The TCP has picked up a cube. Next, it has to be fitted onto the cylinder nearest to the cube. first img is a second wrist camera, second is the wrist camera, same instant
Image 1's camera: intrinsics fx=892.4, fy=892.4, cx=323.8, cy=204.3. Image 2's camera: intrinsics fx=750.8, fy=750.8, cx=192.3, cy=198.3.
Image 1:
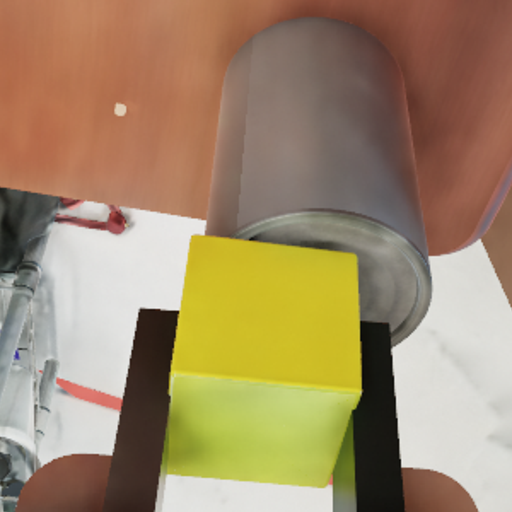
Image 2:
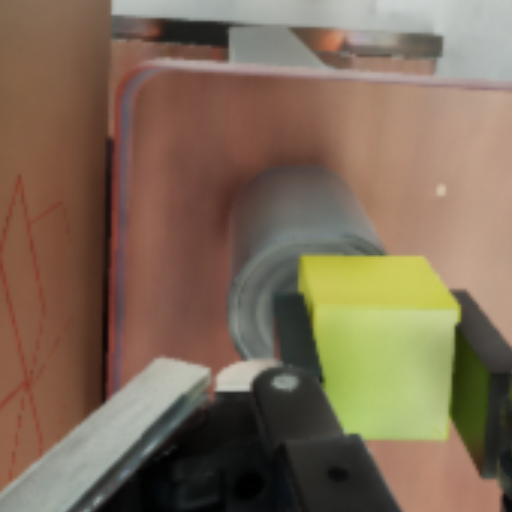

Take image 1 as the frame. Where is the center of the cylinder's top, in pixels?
(315, 294)
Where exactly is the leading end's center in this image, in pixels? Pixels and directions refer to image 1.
(264, 297)
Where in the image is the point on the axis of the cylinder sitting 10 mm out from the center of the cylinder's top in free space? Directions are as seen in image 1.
(316, 337)
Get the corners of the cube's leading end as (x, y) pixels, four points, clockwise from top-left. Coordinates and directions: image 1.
(191, 231), (358, 251), (327, 354), (179, 338)
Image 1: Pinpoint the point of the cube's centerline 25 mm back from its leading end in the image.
(256, 416)
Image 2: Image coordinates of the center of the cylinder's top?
(317, 313)
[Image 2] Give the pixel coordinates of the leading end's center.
(357, 314)
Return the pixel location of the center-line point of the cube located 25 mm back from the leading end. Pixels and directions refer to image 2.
(378, 366)
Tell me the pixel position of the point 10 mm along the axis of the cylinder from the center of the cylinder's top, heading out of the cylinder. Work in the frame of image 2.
(321, 333)
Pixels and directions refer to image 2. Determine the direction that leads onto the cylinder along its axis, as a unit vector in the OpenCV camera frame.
[0.05, -0.30, 0.95]
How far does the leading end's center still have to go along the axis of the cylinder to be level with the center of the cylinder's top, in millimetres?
1.4 mm
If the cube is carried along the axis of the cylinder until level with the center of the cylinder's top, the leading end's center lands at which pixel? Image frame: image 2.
(356, 312)
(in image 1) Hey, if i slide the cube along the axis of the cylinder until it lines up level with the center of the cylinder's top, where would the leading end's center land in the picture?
(264, 291)
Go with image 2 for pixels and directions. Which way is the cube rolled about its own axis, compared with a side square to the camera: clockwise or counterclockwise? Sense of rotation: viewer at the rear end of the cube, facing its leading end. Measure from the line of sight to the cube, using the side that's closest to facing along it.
Clockwise
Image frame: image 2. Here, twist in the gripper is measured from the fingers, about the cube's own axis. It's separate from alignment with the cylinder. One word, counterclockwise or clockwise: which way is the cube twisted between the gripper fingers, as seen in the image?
clockwise
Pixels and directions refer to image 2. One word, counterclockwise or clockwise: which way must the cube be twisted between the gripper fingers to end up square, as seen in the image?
counterclockwise
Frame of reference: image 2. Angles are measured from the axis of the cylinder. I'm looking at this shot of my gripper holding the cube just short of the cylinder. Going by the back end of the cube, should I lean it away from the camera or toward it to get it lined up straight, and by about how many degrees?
Away from the camera, 2°
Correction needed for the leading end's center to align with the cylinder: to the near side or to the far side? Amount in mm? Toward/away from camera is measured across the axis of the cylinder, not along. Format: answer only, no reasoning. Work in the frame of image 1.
Far side, 0.7 mm
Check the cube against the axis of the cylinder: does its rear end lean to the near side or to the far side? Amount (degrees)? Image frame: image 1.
Far side, 2°
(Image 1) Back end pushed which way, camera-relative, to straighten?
Toward the camera.
